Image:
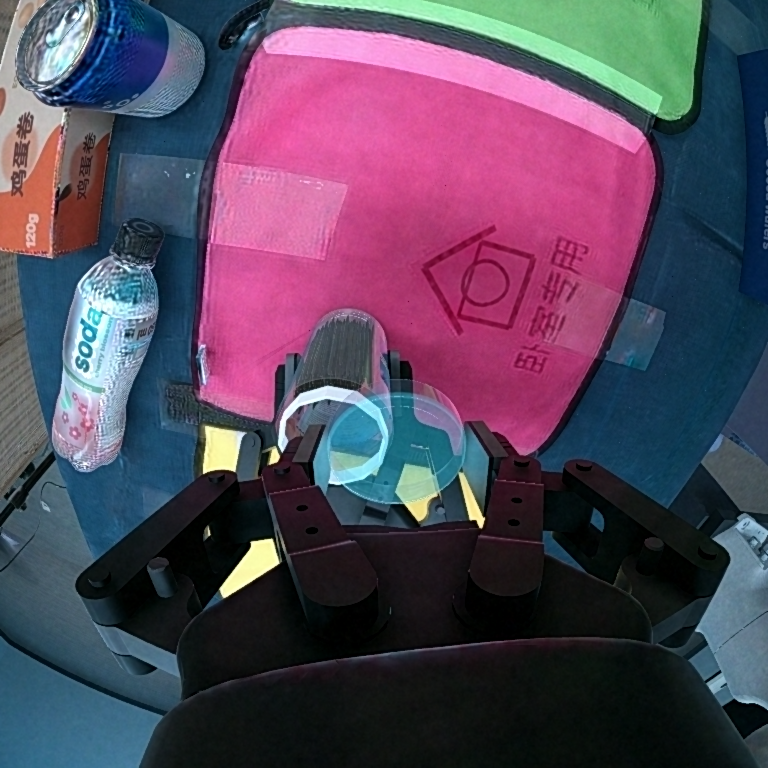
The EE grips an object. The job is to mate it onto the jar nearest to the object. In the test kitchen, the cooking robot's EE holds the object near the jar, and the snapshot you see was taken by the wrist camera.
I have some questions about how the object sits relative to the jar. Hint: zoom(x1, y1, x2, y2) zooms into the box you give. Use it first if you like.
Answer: zoom(240, 240, 610, 610)
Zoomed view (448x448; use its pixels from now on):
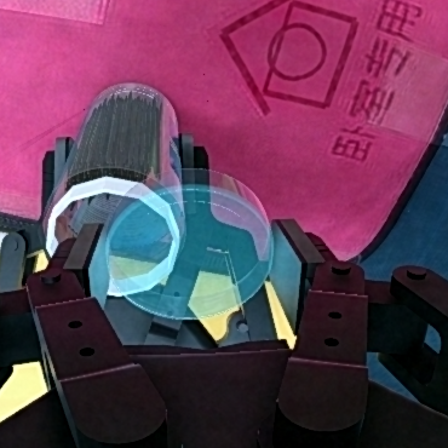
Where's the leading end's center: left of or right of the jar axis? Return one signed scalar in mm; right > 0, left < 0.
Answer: 27
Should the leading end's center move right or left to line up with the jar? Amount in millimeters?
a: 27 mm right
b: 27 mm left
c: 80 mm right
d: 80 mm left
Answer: b
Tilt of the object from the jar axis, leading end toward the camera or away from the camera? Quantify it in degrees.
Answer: 0°
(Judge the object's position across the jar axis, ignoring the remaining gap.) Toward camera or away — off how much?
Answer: 10 mm toward the camera.
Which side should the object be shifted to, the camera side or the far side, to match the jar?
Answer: The far side, 10 mm.
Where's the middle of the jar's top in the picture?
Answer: (111, 247)
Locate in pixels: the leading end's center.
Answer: (188, 239)
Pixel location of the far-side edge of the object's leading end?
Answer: (182, 297)
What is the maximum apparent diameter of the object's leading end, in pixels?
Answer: 161 px
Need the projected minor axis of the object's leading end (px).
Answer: 130 px
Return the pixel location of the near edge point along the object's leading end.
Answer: (196, 167)
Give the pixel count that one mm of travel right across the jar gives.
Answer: 2.8
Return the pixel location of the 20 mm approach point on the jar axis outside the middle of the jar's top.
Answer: (105, 284)
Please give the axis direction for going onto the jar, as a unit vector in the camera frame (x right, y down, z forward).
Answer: [-0.01, -0.47, 0.88]
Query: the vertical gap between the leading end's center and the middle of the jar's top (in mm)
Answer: 6 mm
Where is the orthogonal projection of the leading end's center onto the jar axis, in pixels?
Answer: (109, 257)
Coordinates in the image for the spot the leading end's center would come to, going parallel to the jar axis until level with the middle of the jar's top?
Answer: (188, 229)
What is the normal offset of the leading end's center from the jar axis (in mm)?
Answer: 28 mm
